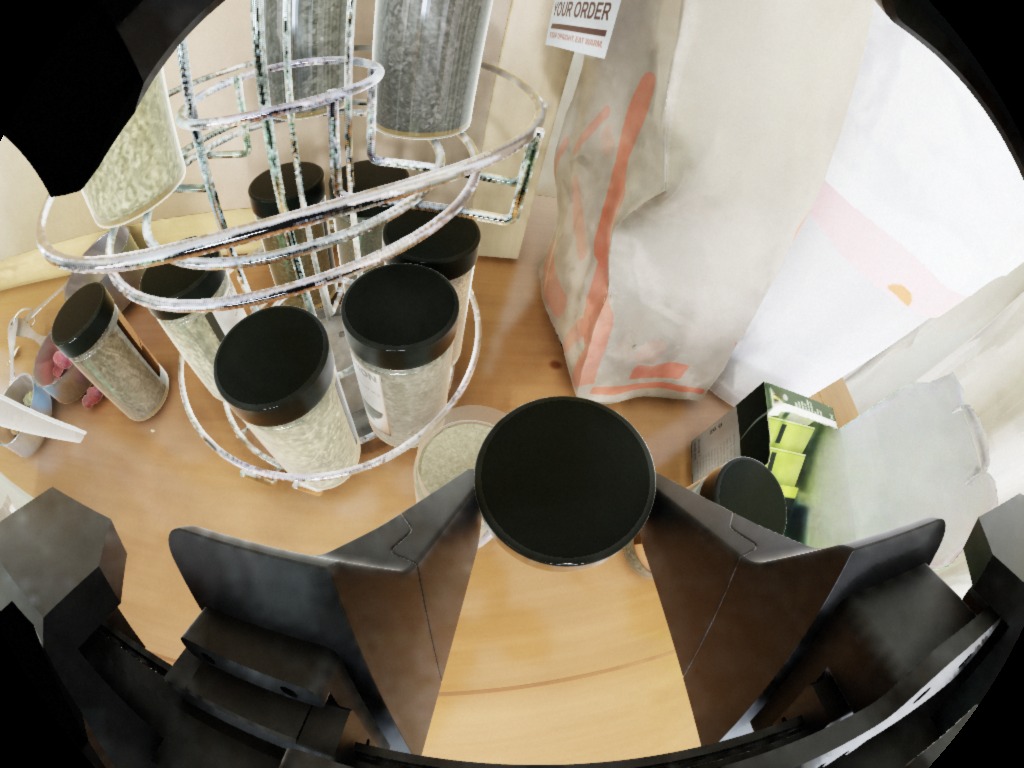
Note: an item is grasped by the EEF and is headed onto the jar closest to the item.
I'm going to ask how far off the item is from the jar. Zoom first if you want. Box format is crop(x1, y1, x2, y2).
crop(360, 270, 770, 680)
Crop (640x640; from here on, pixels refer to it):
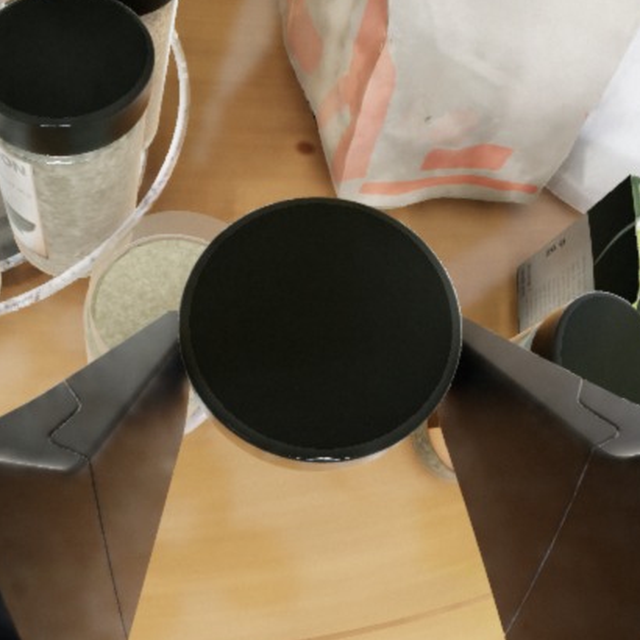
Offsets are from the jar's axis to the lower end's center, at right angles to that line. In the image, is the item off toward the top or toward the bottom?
Bottom
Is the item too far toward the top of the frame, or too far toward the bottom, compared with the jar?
Too far toward the bottom
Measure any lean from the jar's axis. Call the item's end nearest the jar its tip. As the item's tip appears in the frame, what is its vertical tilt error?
Tip tilted down
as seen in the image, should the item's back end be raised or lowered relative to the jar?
it should be lowered.
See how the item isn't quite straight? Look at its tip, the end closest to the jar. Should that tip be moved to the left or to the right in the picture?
Left
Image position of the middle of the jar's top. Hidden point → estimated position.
(176, 313)
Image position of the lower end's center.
(316, 342)
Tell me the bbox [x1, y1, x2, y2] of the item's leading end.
[185, 229, 442, 472]
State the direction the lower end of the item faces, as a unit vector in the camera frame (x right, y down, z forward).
[0.02, 0.56, 0.83]
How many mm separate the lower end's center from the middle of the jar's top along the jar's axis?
38 mm
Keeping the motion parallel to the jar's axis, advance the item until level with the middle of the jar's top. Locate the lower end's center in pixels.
(262, 389)
